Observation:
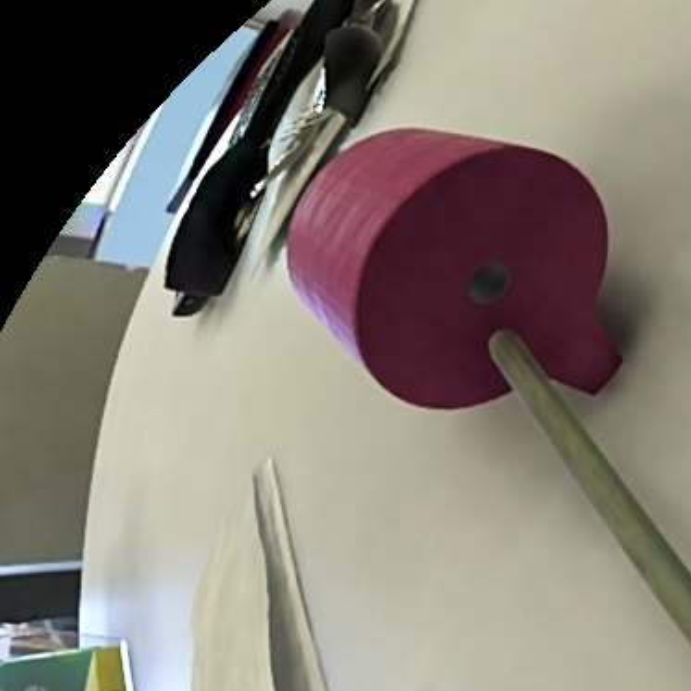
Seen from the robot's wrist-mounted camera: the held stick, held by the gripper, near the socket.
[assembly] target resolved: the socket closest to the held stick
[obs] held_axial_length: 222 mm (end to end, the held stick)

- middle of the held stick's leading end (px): (499, 338)
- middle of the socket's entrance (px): (488, 282)
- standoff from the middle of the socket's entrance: 2 mm
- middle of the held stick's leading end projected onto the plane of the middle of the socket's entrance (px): (493, 333)
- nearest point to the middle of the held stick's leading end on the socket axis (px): (495, 286)
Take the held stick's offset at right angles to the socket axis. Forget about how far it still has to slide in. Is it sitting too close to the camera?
No
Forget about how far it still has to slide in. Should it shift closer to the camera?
Yes
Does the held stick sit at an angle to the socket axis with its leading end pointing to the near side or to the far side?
near side
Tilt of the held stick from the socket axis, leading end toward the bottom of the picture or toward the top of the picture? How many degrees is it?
up, 12°
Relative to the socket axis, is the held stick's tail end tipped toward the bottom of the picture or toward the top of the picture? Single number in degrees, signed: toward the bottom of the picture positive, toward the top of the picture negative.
12
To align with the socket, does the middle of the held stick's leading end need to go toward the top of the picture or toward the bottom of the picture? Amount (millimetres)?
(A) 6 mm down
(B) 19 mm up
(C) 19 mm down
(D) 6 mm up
D
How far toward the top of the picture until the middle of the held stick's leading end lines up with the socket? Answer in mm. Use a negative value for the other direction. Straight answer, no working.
6
